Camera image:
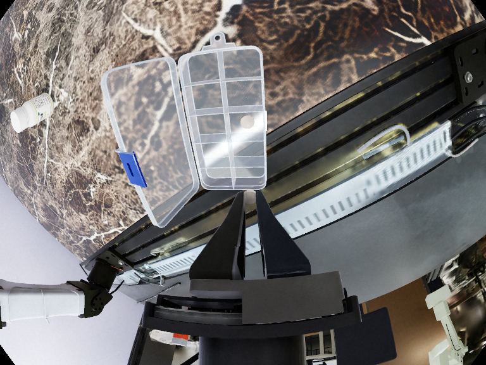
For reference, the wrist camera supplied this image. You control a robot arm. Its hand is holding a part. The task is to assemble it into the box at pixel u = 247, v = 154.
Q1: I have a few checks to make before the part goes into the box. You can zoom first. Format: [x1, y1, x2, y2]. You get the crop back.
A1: [200, 130, 300, 230]
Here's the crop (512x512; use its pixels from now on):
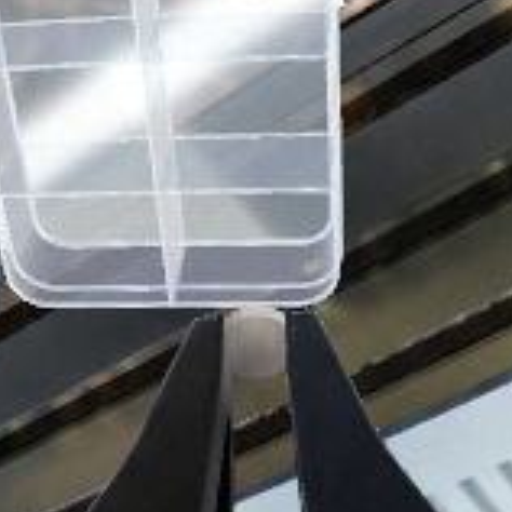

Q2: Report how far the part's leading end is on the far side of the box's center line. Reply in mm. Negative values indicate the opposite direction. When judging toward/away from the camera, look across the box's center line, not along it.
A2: 17.5
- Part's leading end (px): [256, 331]
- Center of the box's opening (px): [240, 126]
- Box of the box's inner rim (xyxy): [143, 58, 333, 190]
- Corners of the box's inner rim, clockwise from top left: [143, 64], [330, 58], [333, 187], [159, 190]
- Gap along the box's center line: 30.9 mm
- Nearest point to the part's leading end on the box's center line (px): [225, 231]
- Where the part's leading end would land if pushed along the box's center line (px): [266, 218]
